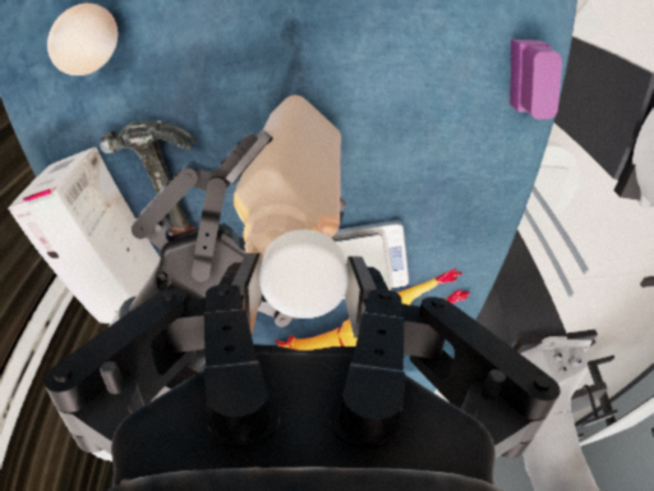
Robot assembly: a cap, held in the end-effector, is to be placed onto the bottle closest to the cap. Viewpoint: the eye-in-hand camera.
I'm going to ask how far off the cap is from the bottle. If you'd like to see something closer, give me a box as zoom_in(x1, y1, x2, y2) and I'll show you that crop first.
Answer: zoom_in(230, 140, 460, 370)
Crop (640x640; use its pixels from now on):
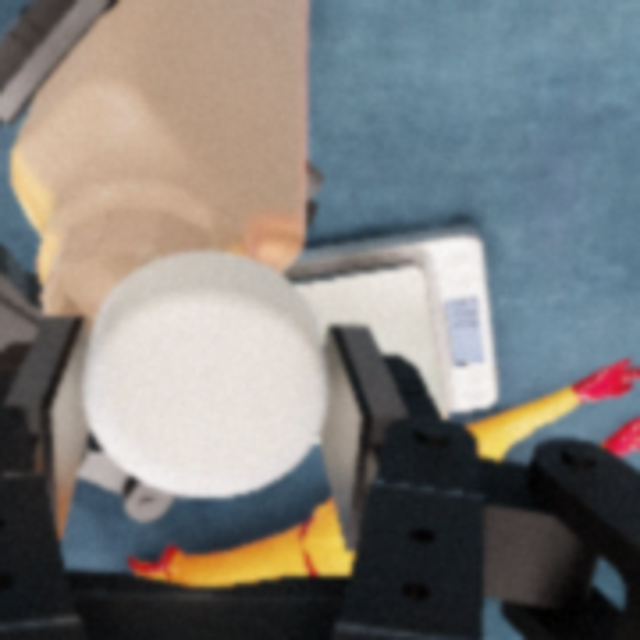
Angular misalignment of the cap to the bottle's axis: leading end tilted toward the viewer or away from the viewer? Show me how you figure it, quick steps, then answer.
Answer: If it were straight, the cap would be seen about 48° from end-on
It's seen about 32° from end-on
Its rear end leans 48 - 32 = 16° toward the viewer, so its leading end points away from the viewer
Final answer: away
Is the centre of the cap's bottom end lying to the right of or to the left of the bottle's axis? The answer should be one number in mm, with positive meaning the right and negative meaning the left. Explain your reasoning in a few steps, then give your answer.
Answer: Leading end at (207, 355), bottle at (136, 318)
Gap along the axis ≈ 8.2 mm
Pushed straight on, it lands at (210, 321)
Its miss has a component of 74.2 px to the right
Scale that way ≈ 5.51 px/mm
Offset = 74.2 / 5.51 = 13.5 mm
Final answer: 13.5
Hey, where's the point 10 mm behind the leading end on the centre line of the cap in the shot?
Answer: (206, 387)
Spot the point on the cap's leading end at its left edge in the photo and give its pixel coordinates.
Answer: (90, 339)
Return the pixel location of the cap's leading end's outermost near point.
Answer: (224, 250)
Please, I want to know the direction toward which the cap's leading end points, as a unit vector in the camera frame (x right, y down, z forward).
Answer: [-0.04, -0.48, 0.88]
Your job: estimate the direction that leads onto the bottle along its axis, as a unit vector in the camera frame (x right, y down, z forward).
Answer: [0.03, -0.69, 0.72]
